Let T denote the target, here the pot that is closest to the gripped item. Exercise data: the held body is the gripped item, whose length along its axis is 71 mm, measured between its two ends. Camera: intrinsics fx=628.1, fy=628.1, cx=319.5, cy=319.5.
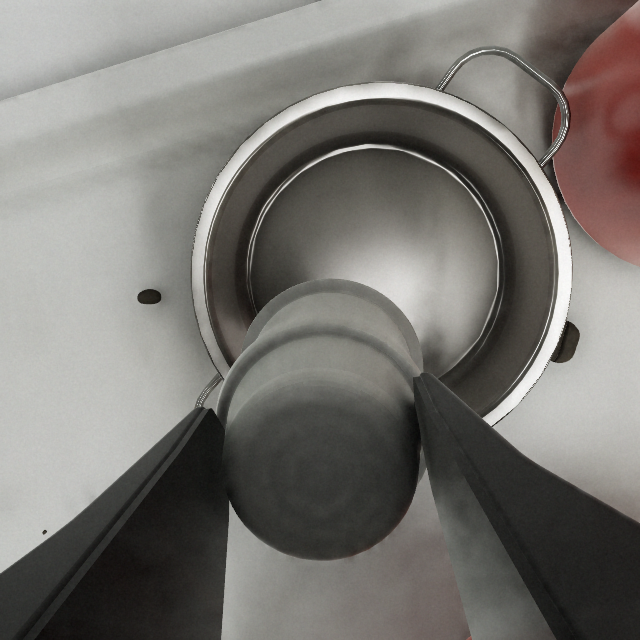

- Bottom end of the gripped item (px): (331, 368)
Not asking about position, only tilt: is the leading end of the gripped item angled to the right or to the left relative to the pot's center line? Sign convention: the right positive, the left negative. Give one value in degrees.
0
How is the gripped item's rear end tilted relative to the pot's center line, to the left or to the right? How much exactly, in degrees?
0°
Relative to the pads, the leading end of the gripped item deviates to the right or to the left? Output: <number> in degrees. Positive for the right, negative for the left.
0
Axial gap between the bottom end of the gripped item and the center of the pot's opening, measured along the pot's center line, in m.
Unclear when looking along the axis: roughly 0.0000 to 0.0110 m. A look from the side would settle it.
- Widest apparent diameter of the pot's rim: 353 px
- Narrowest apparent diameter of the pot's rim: 347 px
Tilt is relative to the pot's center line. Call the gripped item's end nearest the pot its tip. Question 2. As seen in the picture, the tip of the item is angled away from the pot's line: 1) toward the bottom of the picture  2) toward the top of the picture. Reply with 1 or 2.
2
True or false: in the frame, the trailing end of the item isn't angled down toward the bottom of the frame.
False
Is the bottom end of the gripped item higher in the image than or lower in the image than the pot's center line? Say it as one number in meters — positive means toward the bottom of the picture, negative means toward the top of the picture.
+0.0232
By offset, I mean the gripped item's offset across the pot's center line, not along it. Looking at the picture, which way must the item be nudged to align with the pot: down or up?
Up
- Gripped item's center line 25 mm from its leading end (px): (328, 394)
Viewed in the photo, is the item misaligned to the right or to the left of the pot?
Left
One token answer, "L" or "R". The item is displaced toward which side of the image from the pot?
L
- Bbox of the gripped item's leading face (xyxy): [241, 278, 422, 455]
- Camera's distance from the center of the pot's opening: 16.3 cm
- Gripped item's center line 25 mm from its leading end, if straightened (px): (327, 388)
